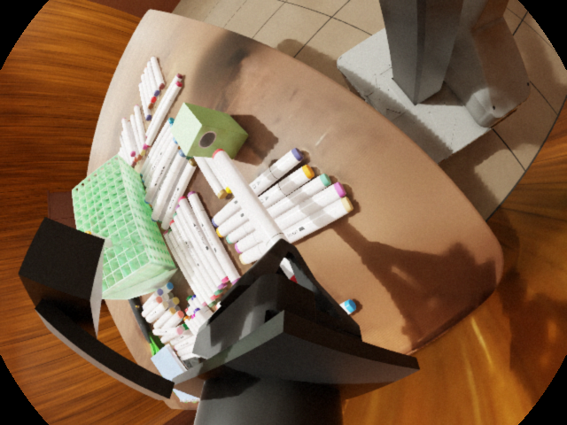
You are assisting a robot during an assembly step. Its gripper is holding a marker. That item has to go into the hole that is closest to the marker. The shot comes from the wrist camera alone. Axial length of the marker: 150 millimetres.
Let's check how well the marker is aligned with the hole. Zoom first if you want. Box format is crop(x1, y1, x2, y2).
crop(170, 120, 270, 220)
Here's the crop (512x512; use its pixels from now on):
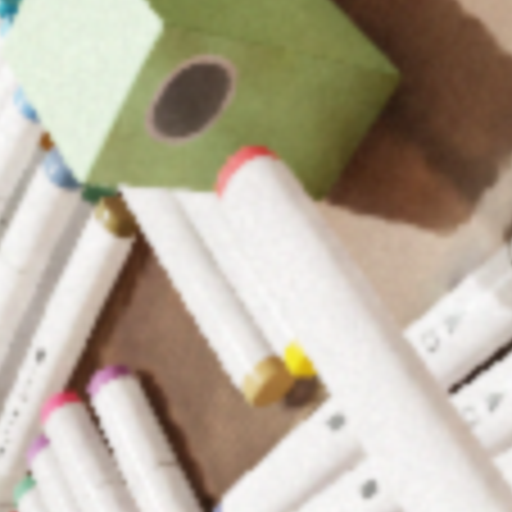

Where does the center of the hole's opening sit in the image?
(191, 100)

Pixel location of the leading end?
(246, 173)

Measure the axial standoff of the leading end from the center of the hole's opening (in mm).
21.2 mm

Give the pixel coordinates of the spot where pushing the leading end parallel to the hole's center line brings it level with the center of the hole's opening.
(199, 114)

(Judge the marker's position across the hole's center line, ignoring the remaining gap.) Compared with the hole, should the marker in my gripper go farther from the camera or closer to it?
It should go closer to the camera.

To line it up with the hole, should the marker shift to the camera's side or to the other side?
the camera's side

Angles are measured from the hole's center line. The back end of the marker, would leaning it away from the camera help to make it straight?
Yes

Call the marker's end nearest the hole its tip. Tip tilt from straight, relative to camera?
11° away from the camera.
